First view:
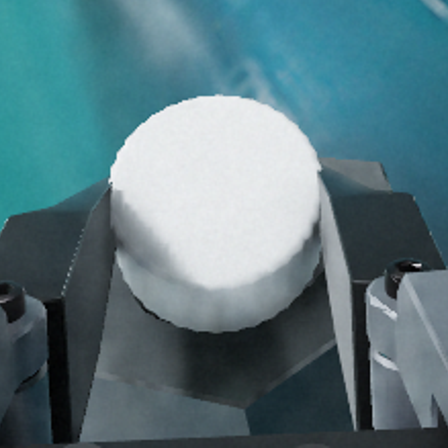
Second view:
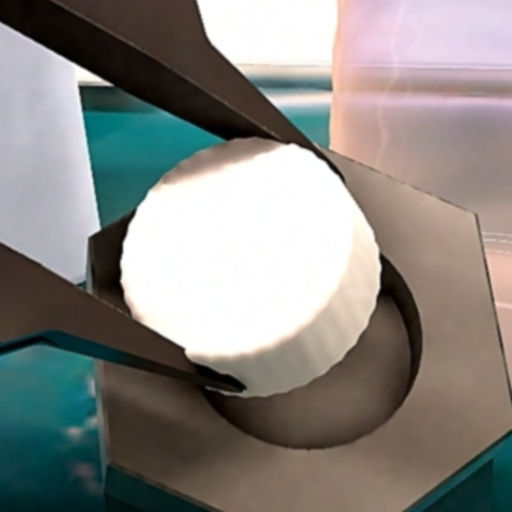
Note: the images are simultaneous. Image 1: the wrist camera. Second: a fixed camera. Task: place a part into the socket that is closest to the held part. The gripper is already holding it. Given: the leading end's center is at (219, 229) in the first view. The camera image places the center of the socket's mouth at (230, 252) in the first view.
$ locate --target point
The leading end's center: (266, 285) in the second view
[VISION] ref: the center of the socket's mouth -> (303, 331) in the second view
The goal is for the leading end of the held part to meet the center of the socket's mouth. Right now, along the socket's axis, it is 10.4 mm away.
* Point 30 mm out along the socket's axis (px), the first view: (195, 110)
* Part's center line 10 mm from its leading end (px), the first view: (216, 198)
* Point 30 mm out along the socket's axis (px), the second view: (334, 256)
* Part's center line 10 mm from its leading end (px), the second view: (244, 258)
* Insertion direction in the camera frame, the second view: [-0.15, 0.42, 0.89]
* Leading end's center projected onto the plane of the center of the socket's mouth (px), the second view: (258, 310)
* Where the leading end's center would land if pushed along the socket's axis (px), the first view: (231, 279)

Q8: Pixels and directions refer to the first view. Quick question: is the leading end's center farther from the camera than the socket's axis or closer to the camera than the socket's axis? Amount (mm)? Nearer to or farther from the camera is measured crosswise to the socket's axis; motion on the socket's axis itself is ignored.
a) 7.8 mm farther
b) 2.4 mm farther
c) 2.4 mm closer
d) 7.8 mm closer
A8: d

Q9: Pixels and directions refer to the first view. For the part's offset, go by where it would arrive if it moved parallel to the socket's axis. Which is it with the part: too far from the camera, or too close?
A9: Too close to the camera, 7.8 mm.

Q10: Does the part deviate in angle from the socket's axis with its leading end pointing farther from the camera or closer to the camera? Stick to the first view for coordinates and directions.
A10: Farther

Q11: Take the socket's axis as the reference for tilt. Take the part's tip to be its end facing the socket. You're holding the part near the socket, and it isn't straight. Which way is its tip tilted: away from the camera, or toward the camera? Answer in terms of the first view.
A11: away

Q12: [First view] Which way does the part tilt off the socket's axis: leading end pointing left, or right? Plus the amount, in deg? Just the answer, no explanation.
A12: 5° left

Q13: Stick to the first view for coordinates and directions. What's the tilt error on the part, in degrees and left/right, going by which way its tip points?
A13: 5° left
